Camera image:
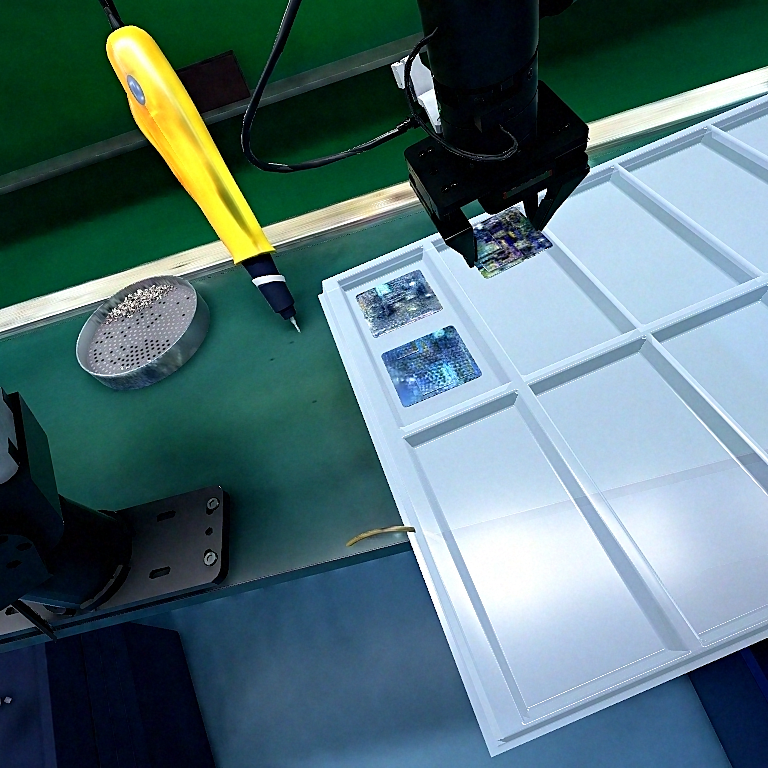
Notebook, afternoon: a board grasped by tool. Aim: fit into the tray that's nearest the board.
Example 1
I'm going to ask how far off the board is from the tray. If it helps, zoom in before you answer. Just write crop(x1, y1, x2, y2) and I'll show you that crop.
crop(358, 100, 768, 510)
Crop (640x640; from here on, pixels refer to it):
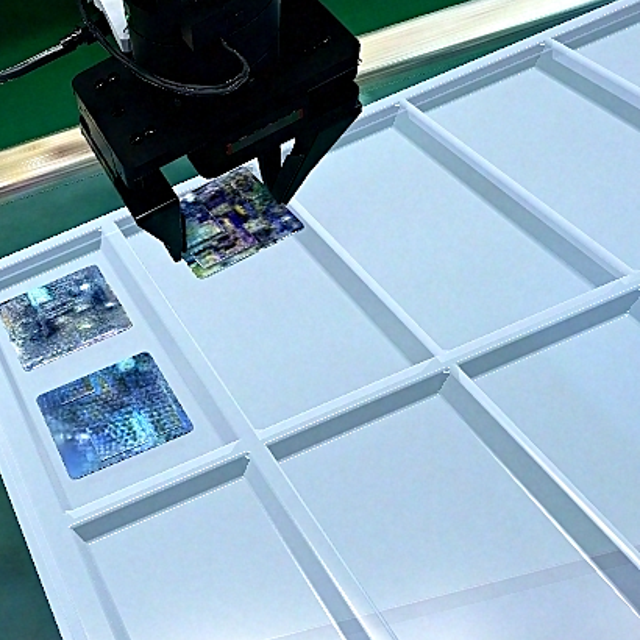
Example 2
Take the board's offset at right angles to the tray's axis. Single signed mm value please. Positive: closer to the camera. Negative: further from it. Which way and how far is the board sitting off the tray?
-23
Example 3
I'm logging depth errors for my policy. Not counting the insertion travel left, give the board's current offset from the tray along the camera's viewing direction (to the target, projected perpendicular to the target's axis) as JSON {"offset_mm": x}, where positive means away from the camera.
{"offset_mm": 23}
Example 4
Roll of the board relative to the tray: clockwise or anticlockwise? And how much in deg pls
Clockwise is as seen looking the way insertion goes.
1 degree clockwise
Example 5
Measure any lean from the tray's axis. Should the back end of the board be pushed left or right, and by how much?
Right, 7°
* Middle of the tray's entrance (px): (254, 279)
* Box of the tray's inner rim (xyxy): [112, 162, 438, 432]
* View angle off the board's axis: 51 degrees
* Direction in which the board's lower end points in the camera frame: [0.33, 0.55, 0.77]
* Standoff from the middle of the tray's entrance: 21 mm
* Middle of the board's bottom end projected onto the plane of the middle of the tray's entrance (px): (223, 250)
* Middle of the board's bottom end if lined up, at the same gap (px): (254, 249)
